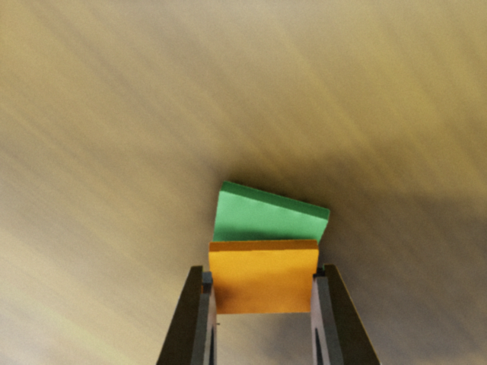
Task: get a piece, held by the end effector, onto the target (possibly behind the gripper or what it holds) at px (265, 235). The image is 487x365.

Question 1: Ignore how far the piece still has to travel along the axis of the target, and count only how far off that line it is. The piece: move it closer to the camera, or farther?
Closer
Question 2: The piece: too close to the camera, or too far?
Too far
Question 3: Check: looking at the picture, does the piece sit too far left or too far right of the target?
Too far right
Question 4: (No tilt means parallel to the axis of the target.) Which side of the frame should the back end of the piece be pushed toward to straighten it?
Left
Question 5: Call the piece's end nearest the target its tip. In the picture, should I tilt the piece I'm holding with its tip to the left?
No
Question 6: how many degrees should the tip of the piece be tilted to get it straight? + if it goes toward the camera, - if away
+10°
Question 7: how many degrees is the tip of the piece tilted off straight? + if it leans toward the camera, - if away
-10°
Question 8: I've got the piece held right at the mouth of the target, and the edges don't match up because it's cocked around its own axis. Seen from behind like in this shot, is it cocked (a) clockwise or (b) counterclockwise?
b
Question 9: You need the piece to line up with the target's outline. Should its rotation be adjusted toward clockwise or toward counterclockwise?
It should be adjusted toward clockwise.
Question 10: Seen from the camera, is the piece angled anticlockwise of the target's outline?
Yes
